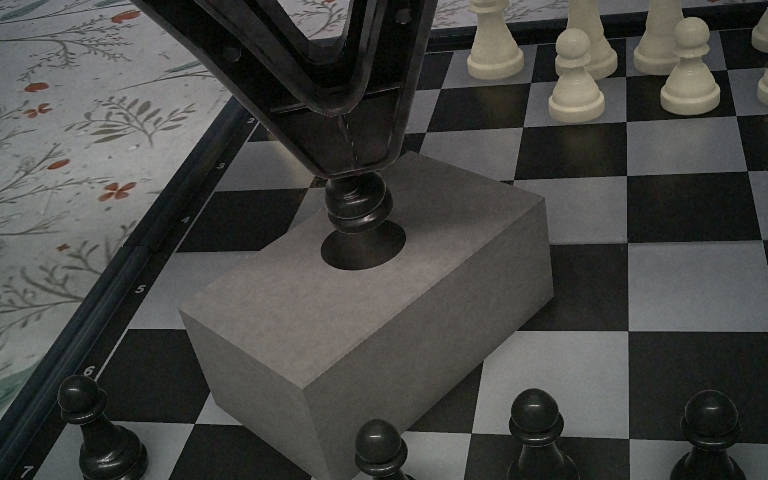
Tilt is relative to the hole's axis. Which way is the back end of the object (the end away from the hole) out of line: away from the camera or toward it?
Toward it
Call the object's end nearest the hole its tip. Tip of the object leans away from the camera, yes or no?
Yes
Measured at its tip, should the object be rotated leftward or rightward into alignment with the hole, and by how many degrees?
Leftward, 8.5°
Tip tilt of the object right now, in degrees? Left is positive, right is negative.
-8.5°
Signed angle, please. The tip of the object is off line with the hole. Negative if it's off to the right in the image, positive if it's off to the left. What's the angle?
-8.5°
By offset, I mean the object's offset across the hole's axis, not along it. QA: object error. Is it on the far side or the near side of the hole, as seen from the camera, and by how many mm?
Near side, 1.2 mm
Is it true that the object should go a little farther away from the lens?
Yes
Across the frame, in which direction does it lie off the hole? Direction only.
right
